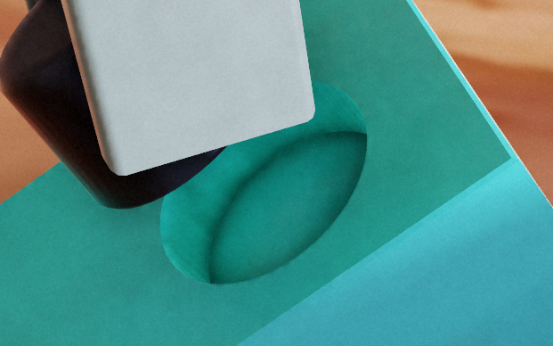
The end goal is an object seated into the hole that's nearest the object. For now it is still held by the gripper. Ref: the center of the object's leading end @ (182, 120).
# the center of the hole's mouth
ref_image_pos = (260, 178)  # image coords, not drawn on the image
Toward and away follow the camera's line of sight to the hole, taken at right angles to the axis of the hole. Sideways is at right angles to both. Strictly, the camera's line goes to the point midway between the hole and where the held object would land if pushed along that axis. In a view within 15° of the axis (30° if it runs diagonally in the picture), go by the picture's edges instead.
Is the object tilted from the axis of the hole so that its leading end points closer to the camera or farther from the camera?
Closer

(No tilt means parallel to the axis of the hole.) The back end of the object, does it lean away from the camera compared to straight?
Yes
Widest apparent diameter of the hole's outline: 244 px
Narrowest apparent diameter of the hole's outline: 156 px
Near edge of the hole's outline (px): (318, 238)
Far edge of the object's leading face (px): (151, 87)
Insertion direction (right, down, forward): [0.47, 0.55, 0.69]
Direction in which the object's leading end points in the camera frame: [0.57, 0.63, 0.53]
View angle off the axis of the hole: 50.3°
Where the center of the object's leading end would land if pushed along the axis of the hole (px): (250, 190)
